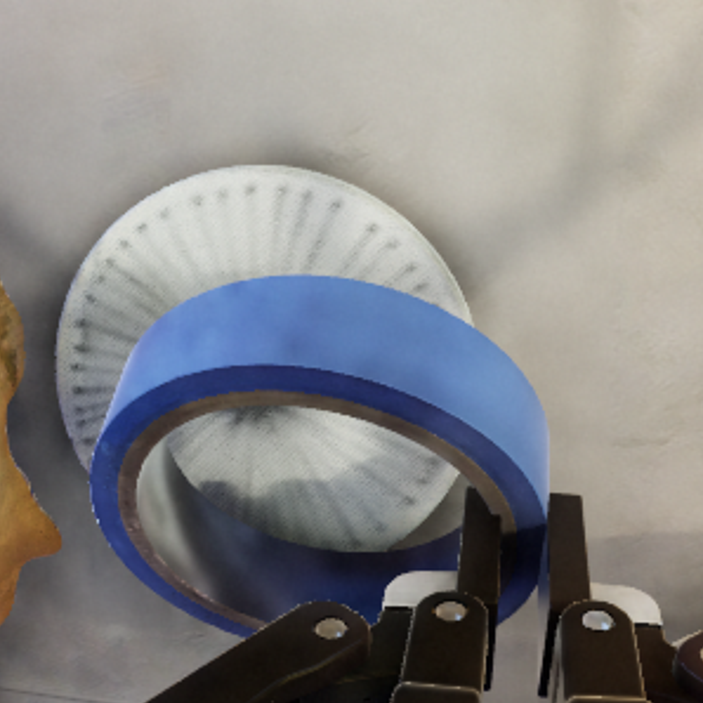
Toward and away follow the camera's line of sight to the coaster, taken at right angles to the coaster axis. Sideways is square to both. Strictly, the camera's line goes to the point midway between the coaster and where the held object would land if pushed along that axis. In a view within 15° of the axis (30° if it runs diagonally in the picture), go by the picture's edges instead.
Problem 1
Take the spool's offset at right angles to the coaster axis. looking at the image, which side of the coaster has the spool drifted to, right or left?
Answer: right

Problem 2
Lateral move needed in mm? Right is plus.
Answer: -20.3 mm

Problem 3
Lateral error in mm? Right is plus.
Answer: 20.3 mm

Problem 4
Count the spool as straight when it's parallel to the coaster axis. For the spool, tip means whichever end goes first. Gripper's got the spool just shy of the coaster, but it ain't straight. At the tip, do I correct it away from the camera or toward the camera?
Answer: Away

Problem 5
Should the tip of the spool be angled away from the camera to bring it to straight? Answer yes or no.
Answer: yes
